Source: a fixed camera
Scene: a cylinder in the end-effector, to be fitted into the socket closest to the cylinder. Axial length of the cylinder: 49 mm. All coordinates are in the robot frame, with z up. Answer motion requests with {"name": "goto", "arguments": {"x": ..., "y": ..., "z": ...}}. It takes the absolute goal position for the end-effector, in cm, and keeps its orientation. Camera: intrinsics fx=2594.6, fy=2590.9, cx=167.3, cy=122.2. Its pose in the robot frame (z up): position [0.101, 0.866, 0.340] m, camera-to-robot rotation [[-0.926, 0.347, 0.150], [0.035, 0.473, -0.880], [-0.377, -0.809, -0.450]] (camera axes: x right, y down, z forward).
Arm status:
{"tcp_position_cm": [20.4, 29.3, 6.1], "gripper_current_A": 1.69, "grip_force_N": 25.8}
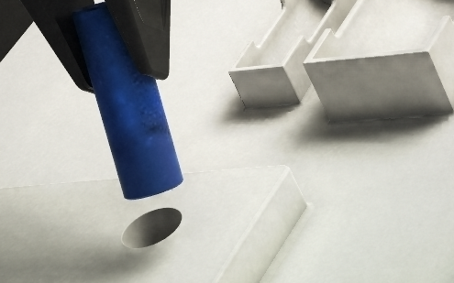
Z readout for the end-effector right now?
6.1

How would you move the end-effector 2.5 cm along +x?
{"name": "goto", "arguments": {"x": 22.9, "y": 29.3, "z": 6.1}}
